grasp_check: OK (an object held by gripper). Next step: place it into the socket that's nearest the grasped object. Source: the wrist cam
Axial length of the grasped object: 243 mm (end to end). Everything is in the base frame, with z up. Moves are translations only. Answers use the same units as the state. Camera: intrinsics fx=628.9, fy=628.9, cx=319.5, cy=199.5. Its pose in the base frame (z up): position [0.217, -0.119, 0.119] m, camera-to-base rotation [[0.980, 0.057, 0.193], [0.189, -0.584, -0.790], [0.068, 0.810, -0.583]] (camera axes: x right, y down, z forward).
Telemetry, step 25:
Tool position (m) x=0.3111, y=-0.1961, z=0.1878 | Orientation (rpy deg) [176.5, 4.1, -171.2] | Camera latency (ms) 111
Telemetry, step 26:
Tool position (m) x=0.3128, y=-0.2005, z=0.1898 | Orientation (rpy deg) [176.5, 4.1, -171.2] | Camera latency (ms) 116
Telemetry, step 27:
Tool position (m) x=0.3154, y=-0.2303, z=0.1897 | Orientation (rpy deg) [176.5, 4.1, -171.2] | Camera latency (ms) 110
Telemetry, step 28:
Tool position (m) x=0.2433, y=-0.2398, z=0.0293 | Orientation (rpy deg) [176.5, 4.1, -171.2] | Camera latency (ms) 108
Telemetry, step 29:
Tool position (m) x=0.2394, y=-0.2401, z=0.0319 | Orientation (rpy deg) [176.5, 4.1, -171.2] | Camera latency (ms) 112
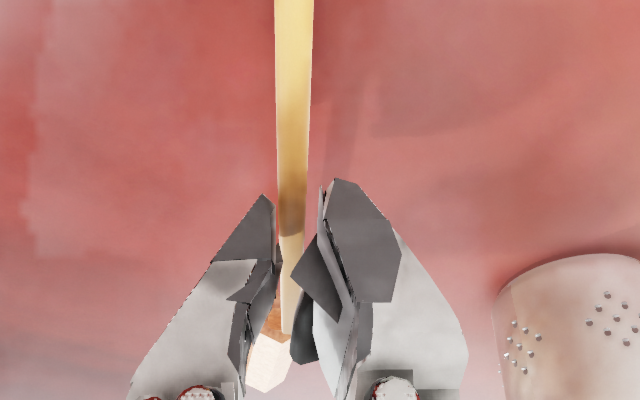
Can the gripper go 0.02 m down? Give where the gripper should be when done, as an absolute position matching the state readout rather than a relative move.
x=0.2394, y=-0.2401, z=0.0119

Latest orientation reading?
[176.5, 4.1, -171.2]

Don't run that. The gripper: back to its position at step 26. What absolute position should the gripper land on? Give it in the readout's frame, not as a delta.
x=0.3128, y=-0.2005, z=0.1898

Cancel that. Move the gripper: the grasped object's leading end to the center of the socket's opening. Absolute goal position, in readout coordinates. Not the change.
x=0.2360, y=-0.2431, z=0.0279
